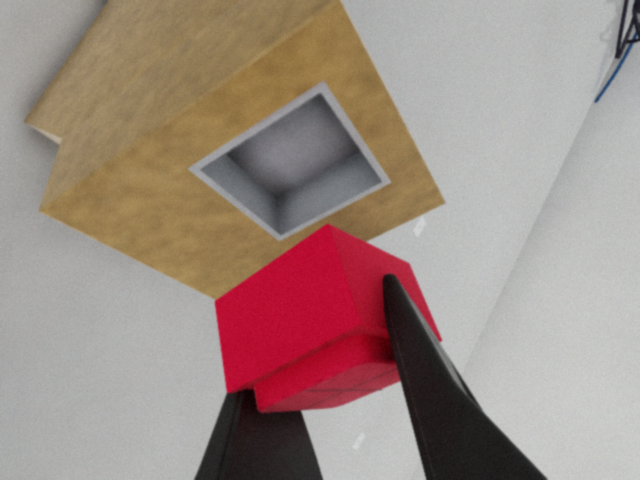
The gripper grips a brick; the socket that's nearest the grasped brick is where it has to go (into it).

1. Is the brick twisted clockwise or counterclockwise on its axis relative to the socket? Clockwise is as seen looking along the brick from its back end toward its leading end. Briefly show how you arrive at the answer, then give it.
Across its leading end, its midline runs from (267, 311) to (374, 245)
Matched to the socket, that would run from (259, 309) to (380, 249)
So it's rolled about 10° counterclockwise
Answer: Counterclockwise
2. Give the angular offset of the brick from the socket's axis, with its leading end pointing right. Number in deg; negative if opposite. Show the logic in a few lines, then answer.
Leading end at (316, 280)
20 mm back along its center line: (342, 369)
If it were straight, that would be at (334, 368)
The difference has a component of 7.3 px right
At about 5.13 px/mm, that's 7.3 / 5.13 = 1.4 mm
Its back end leans asin(1.4 / 20) = 4° that way, so its leading end points left
Answer: -4
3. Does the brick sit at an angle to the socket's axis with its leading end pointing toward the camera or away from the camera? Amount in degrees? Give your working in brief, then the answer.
If it were straight, the brick would be seen about 59° from end-on
It's seen about 65° from end-on
Its back end leans 65 - 59 = 6° away from the camera, so its leading end points toward the camera
Answer: Toward, 6 degrees
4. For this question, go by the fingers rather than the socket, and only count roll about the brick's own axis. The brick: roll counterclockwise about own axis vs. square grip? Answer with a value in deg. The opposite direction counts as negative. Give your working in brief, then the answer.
Across its leading end, its midline runs from (267, 311) to (374, 245)
Square in the fingers, that would run from (260, 309) to (380, 249)
So it's rolled about 10° counterclockwise
Answer: 10
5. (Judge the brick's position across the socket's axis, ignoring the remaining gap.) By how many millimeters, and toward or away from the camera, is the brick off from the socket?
7.3 mm away from the camera.
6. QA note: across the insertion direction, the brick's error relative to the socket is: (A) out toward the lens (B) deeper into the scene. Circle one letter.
B
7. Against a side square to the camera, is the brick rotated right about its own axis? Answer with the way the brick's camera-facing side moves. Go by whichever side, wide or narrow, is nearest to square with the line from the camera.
No
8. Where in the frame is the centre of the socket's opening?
(297, 176)
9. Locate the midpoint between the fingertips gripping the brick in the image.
(334, 324)
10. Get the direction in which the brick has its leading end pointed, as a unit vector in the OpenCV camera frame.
[-0.25, -0.82, 0.51]
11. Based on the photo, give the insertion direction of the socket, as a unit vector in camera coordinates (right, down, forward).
[-0.17, -0.78, 0.60]
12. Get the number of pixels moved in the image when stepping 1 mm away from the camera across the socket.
3.0
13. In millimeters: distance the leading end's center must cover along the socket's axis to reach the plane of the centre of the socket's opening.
26.2 mm
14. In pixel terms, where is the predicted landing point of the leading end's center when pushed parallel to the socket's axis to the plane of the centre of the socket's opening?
(299, 196)
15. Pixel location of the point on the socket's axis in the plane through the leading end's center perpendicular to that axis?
(314, 262)
